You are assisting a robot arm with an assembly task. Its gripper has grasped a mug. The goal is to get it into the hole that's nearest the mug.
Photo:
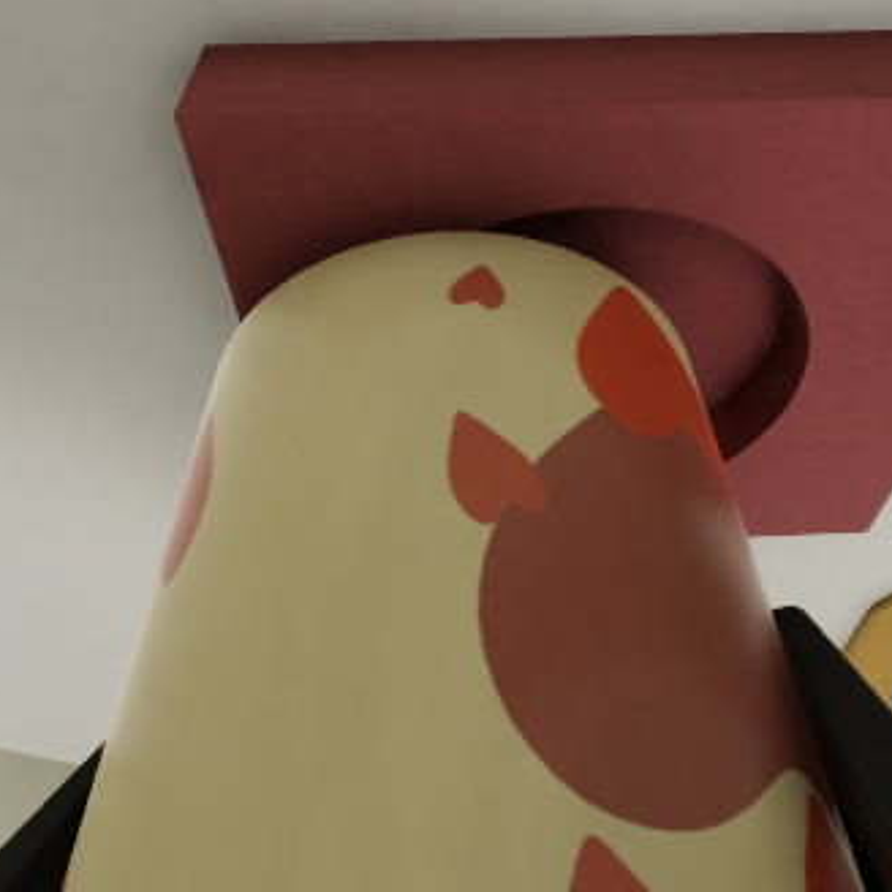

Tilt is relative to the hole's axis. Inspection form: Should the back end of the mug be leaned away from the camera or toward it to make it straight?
The back end should be leaned 2.9° away from the camera.

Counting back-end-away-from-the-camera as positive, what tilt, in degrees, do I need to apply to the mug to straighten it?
2.9 degrees

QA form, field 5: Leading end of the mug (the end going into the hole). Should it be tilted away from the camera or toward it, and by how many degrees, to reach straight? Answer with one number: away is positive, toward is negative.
-2.9°

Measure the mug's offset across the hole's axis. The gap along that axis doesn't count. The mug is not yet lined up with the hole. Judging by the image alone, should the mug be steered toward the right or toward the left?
Toward the right

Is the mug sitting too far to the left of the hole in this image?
Yes

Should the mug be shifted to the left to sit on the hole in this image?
No

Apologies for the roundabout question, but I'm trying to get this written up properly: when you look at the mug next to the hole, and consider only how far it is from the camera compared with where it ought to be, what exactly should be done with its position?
Move it farther from the camera

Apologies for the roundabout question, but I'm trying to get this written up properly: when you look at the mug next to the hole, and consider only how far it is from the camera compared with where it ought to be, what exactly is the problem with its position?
It's too close to the camera
